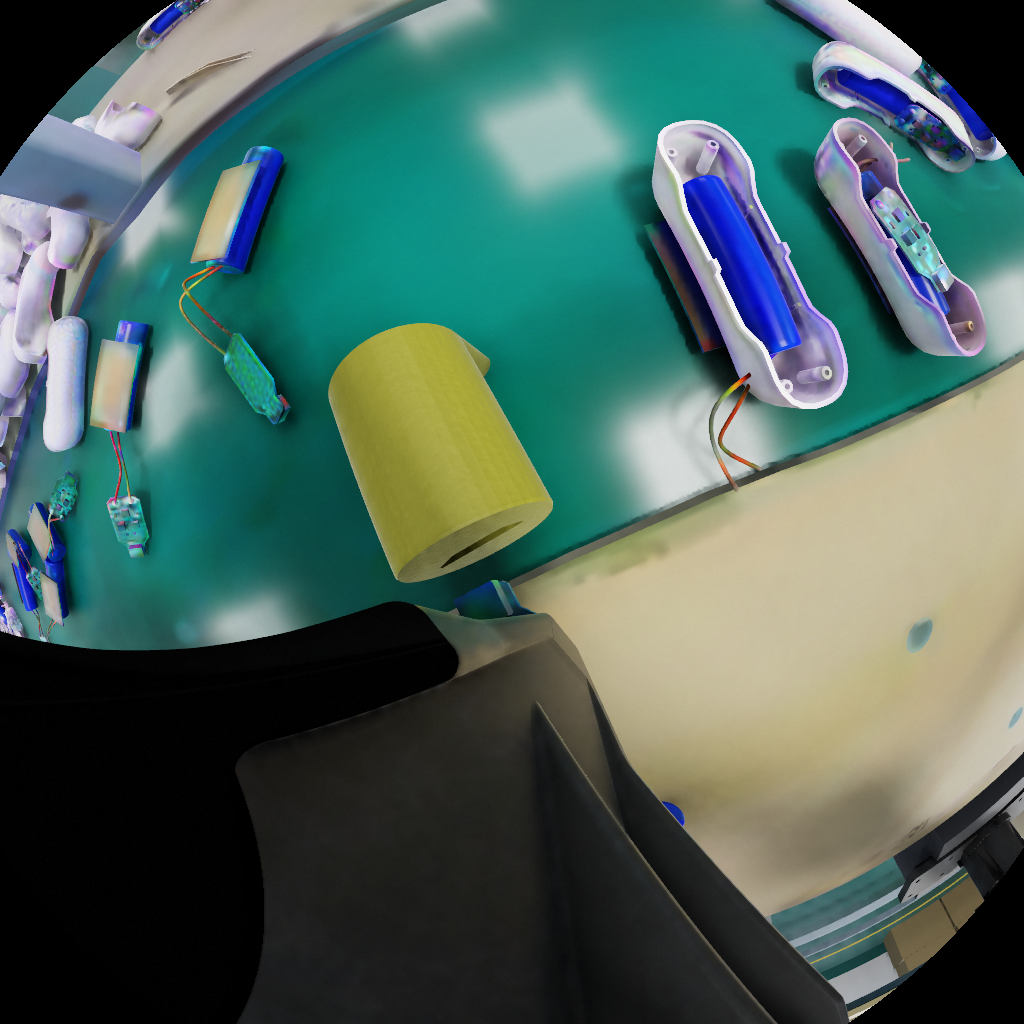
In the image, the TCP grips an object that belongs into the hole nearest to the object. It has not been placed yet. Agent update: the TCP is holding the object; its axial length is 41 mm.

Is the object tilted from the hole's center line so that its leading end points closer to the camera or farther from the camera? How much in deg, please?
closer, 1°
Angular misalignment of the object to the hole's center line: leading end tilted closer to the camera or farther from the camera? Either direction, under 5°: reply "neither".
neither
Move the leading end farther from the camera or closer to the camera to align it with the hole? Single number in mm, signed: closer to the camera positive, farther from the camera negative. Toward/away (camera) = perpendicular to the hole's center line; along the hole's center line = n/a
-6.8
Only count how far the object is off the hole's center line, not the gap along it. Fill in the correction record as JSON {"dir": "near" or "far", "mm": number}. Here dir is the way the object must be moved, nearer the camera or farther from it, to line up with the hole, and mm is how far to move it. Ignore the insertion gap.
{"dir": "far", "mm": 6.8}
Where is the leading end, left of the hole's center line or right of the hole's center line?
left
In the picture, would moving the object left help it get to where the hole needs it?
No
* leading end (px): (476, 589)
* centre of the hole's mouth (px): (476, 545)
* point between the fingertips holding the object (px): (504, 655)
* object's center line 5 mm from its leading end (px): (487, 612)
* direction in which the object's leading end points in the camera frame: [-0.44, -0.87, 0.22]
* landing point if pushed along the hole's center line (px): (455, 547)
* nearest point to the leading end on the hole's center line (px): (495, 584)
